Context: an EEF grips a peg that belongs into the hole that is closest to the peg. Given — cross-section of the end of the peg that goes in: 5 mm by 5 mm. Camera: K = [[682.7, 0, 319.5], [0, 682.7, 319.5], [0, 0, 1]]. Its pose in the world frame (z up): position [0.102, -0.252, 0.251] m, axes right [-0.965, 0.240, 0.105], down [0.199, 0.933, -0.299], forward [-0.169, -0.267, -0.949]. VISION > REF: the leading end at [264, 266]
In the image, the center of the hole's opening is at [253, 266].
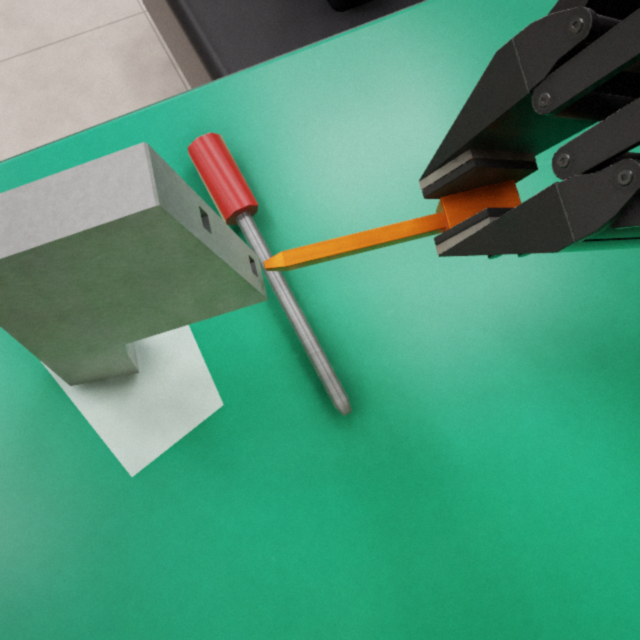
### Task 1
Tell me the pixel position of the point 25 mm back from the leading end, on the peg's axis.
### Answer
[346, 246]

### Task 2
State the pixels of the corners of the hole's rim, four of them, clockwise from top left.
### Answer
[248, 254], [254, 260], [258, 278], [252, 272]

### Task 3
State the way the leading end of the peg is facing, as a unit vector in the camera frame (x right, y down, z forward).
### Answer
[-0.97, 0.24, 0.01]

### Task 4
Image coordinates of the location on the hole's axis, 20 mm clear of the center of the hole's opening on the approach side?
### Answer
[318, 245]

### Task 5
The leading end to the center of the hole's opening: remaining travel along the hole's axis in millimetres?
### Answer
2.8 mm

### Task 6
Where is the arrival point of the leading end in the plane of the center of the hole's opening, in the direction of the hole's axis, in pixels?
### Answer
[255, 269]

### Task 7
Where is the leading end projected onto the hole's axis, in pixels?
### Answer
[262, 263]

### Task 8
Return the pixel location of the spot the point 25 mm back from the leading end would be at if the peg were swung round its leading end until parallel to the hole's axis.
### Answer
[345, 240]

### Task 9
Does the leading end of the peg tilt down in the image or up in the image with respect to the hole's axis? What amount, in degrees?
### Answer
3.8° up

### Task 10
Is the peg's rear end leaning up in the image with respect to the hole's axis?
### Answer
no

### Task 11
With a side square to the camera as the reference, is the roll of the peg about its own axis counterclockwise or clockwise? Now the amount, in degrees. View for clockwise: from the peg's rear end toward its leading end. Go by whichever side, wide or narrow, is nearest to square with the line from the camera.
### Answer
Unclear from this view: somewhere between 38.0° clockwise and 10.0° clockwise. I'd look again from closer, or from another side.

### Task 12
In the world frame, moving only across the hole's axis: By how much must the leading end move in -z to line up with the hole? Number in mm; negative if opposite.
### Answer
-1.9

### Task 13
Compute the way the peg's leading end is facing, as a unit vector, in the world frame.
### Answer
[0.98, -0.01, -0.18]

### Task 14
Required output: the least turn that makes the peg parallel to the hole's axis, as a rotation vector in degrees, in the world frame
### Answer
[0, 8, 1]

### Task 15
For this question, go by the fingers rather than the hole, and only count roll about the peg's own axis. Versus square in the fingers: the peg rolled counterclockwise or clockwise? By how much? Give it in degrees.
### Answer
Can't tell exactly from this view: somewhere between 10.0° clockwise and 18.0° counterclockwise. A closer look or another angle would help.

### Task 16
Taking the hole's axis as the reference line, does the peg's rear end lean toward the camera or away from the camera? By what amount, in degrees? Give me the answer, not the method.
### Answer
7.6° away

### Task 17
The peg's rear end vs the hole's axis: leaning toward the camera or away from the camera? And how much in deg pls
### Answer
7.6° away

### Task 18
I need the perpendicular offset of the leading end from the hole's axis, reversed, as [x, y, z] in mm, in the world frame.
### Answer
[0.6, -0.3, 1.9]

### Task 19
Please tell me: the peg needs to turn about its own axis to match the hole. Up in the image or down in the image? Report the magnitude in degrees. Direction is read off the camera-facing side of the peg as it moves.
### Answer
Unclear from this view: probably between 19.0° up and 9.0° down. I'd look again from closer, or from another side.

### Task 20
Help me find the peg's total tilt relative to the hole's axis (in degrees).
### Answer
8.5
